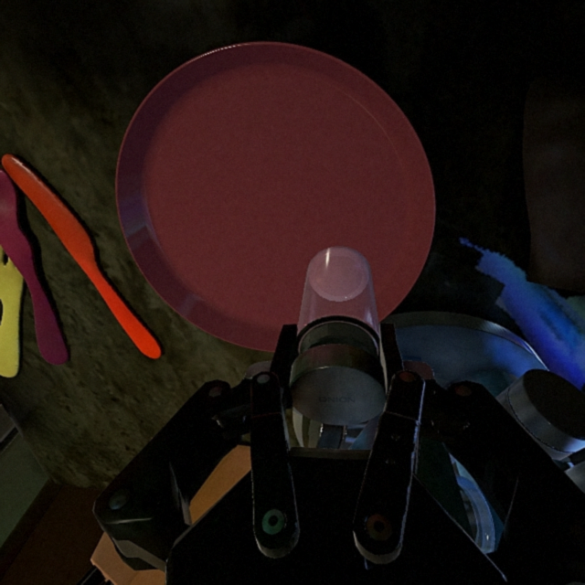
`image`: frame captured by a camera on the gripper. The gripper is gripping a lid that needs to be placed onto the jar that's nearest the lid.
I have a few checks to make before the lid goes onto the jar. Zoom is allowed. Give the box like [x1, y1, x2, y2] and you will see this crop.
[290, 280, 420, 410]
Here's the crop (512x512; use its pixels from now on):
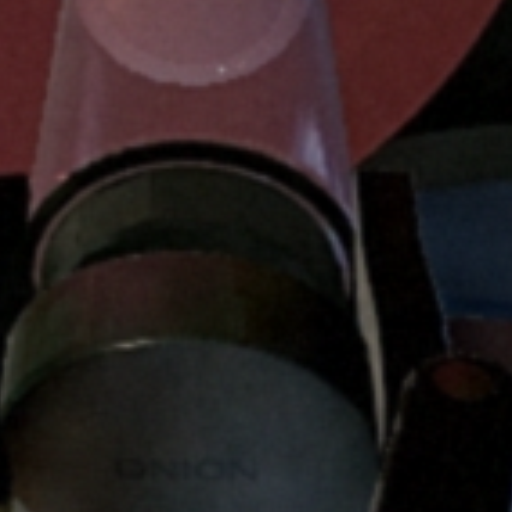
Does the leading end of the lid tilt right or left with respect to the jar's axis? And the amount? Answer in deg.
right, 1 deg
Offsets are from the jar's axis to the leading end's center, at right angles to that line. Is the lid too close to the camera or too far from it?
Too far
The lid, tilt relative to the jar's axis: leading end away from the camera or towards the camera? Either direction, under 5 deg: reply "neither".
towards
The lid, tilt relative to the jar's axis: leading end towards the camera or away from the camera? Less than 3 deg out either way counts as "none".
towards
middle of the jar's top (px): x=188, y=338
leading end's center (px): x=186, y=376
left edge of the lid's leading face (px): x=4, y=368
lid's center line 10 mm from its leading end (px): x=185, y=447
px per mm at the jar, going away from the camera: 6.2
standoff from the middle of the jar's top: 3 mm
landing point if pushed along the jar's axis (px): x=186, y=357
